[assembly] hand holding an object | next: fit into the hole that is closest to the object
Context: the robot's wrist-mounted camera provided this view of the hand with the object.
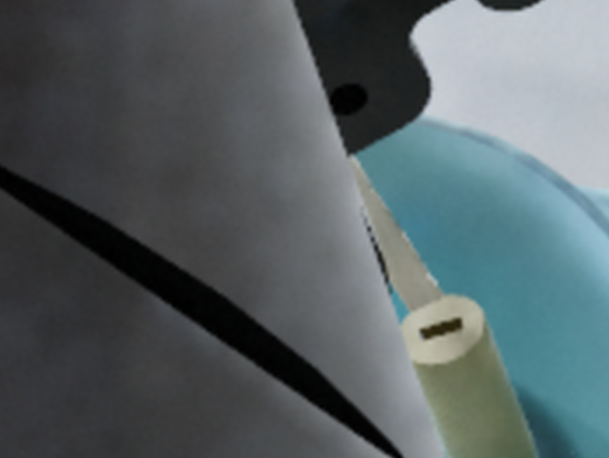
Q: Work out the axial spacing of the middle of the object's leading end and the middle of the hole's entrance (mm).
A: 4
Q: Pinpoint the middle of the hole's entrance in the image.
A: (440, 329)
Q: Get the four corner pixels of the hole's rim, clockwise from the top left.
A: (418, 329), (461, 316), (463, 328), (420, 341)
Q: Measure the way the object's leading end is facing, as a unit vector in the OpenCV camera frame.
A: [0.46, 0.76, 0.46]
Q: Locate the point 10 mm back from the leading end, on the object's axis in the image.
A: (389, 246)
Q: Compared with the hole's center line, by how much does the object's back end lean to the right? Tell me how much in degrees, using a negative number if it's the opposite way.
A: -9.1
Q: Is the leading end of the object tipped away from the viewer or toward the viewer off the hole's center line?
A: toward
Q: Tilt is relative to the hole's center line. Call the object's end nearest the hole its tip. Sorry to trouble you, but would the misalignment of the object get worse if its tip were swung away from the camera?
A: No
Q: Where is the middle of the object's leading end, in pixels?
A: (426, 302)
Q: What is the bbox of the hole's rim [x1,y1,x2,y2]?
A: [418, 316, 463, 341]
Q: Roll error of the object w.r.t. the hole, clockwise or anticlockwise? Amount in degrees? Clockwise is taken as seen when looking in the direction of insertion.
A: Hard to tell from this view: probably between 11.0° clockwise and 19.0° anticlockwise. A closer look or another angle would help.
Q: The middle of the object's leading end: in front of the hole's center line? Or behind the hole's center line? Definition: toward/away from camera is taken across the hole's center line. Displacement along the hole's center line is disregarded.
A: behind
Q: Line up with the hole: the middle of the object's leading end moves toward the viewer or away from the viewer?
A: toward
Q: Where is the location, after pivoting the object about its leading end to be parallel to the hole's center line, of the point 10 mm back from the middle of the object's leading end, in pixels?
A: (404, 249)
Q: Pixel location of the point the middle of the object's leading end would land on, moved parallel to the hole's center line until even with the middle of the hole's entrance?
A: (434, 320)
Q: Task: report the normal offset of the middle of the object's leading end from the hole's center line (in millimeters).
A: 2
